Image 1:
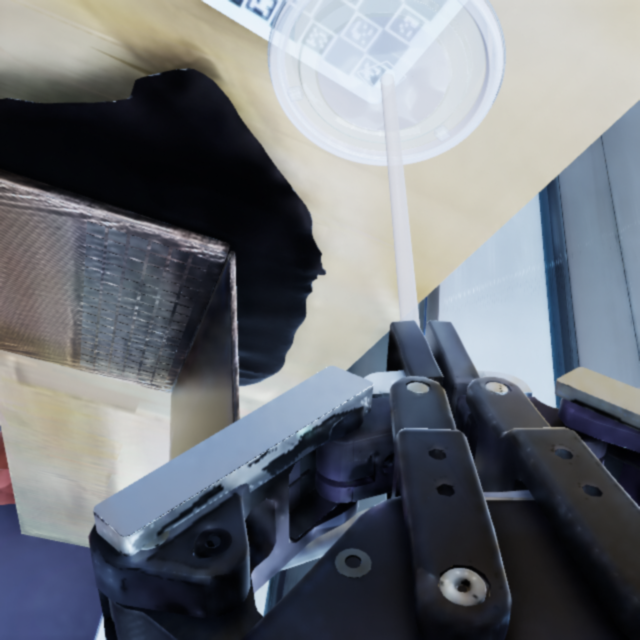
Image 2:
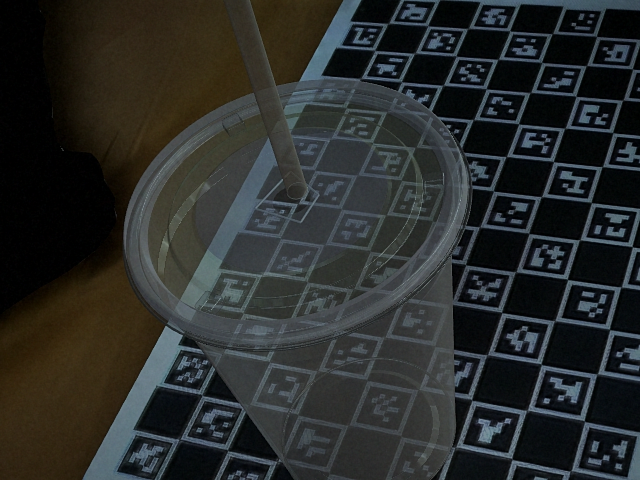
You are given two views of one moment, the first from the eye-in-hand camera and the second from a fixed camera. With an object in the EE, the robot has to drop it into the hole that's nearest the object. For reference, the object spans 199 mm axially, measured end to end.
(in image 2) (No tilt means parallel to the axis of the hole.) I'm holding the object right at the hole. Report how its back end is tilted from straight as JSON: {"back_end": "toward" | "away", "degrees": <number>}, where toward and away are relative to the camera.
{"back_end": "toward", "degrees": 7}

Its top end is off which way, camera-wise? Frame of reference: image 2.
Toward the camera.

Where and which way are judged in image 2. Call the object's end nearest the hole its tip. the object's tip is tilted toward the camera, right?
no

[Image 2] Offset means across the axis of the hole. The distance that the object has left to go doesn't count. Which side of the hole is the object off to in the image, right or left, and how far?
Right, 3.3 mm

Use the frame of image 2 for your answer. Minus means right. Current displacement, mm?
-3.3 mm

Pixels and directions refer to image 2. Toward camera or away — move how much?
3.4 mm away from the camera.
